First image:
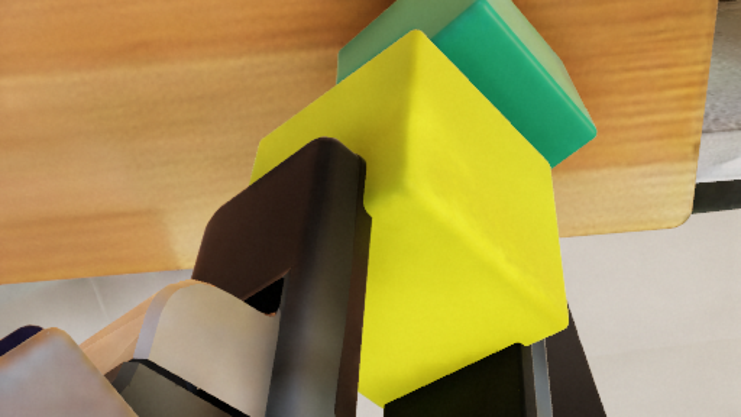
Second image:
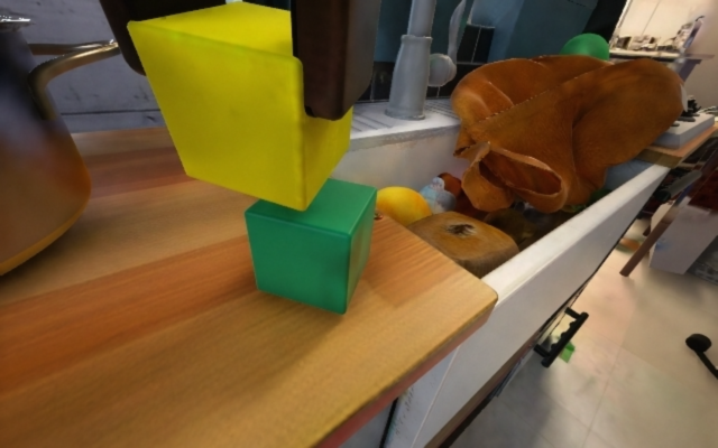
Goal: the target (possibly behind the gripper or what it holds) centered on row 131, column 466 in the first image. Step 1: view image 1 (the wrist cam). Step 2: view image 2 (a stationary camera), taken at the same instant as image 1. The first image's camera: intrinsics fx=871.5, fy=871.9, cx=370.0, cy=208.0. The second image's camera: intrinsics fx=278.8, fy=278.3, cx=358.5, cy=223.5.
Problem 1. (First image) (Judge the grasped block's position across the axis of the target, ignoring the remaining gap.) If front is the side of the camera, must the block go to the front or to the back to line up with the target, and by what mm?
To the back, 4.4 mm.
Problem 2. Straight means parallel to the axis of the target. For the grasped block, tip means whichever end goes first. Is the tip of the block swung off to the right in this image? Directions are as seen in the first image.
Yes.
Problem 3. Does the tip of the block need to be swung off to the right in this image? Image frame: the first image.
No.
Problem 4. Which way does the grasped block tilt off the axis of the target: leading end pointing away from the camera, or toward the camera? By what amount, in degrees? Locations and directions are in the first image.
Toward, 11 degrees
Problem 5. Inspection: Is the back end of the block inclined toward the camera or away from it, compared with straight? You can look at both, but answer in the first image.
The back end is inclined 11° away from the camera.
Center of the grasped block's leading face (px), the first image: [404, 151]
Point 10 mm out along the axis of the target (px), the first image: [474, 163]
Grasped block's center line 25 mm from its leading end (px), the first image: [395, 286]
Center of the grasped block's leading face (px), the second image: [276, 161]
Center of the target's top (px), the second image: [317, 197]
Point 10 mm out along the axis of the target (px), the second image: [317, 164]
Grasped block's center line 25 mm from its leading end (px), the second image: [263, 49]
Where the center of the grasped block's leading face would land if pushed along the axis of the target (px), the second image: [280, 200]
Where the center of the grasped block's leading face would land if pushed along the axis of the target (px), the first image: [401, 116]
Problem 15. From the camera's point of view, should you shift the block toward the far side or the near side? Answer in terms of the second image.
The far side
